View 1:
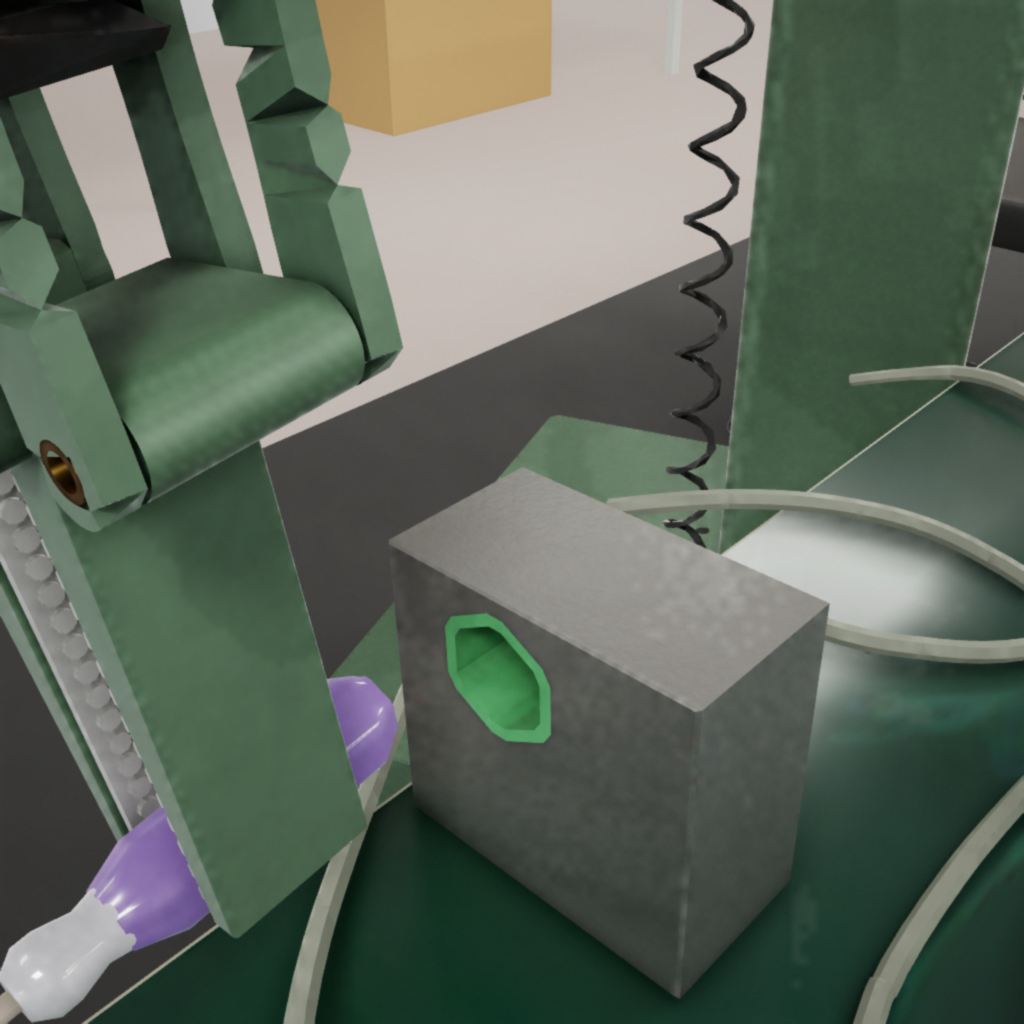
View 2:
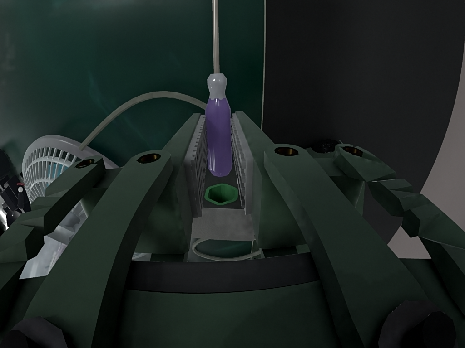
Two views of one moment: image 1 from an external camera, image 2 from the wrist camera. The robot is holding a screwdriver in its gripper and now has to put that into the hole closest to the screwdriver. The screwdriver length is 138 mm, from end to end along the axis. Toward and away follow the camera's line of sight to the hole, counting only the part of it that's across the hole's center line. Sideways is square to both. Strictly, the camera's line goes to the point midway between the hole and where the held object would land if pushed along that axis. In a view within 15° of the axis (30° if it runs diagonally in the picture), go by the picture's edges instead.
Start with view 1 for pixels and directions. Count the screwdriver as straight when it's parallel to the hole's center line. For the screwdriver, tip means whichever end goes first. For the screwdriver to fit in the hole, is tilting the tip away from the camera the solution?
Yes

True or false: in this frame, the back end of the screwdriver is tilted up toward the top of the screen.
False

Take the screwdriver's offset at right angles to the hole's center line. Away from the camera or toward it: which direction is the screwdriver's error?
Toward the camera.

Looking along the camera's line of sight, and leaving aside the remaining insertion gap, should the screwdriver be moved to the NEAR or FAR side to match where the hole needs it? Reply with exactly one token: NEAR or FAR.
FAR

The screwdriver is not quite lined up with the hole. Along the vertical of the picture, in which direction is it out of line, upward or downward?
Upward
